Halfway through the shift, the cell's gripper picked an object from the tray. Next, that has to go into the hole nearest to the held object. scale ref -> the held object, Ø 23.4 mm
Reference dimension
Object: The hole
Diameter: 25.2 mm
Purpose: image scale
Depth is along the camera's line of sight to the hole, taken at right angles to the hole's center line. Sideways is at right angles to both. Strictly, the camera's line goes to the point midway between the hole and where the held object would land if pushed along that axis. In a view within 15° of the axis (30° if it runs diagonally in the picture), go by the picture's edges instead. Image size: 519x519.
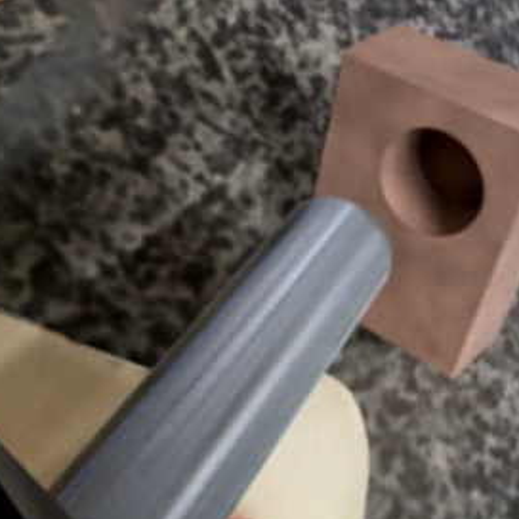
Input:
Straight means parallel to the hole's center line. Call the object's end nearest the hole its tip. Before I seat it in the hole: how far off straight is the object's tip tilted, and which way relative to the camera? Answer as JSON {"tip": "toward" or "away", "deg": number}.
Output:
{"tip": "away", "deg": 7}
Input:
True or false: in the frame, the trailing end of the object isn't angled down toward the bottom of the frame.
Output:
False
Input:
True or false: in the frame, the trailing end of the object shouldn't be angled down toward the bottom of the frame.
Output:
True
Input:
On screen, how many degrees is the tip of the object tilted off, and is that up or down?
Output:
11°, up
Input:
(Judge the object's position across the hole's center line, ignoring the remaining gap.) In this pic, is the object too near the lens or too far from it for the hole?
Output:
Too far
